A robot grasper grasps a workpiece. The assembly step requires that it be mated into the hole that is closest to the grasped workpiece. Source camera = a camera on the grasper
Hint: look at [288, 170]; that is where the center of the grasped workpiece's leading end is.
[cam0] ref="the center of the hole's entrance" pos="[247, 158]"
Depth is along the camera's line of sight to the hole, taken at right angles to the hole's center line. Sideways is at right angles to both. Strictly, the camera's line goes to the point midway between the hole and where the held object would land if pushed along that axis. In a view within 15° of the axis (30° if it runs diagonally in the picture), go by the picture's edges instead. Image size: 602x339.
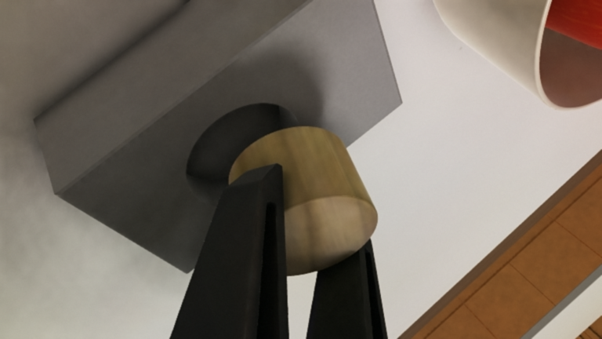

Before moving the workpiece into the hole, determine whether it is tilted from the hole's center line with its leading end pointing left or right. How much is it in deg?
15° right

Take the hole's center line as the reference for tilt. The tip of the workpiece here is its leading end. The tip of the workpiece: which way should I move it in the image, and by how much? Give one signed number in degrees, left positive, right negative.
15°

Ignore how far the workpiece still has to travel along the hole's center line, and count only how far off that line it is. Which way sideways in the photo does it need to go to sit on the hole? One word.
left

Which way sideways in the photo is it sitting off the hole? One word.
right

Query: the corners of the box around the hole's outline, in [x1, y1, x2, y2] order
[186, 103, 301, 206]

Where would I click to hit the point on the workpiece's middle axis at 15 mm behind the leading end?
[305, 217]

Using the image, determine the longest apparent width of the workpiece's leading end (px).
122

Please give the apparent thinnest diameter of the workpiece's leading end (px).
77

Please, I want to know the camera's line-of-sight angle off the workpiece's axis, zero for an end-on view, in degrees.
51

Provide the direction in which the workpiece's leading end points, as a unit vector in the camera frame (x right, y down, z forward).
[-0.28, -0.73, 0.62]

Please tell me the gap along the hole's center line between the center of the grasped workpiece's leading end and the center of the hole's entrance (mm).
11.9

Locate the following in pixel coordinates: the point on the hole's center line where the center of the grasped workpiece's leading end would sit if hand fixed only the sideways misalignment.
[267, 185]

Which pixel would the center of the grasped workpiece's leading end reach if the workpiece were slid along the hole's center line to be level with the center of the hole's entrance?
[267, 144]
